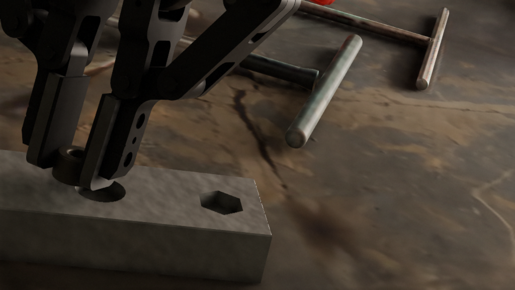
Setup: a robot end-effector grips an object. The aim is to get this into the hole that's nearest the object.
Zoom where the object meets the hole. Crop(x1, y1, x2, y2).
crop(0, 80, 180, 260)
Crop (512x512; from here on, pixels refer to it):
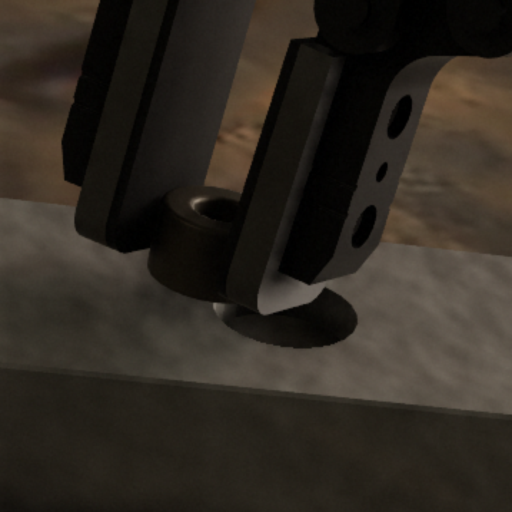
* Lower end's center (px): (206, 278)
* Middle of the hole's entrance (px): (285, 311)
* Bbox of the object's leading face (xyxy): [146, 251, 266, 305]
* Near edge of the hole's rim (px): (281, 346)
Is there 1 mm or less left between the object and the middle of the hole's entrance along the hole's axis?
No
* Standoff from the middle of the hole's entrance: 4.4 mm
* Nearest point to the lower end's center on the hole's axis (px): (290, 283)
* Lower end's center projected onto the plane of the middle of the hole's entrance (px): (202, 305)
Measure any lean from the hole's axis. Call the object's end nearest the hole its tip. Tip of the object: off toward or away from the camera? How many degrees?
Toward, 5°
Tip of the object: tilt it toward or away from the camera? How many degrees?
Away, 5°
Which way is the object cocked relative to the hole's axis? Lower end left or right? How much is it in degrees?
Left, 4 degrees
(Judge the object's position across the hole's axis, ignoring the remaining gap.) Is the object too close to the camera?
Yes.
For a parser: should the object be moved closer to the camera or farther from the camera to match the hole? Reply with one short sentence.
It should be moved farther from the camera.
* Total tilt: 6 degrees
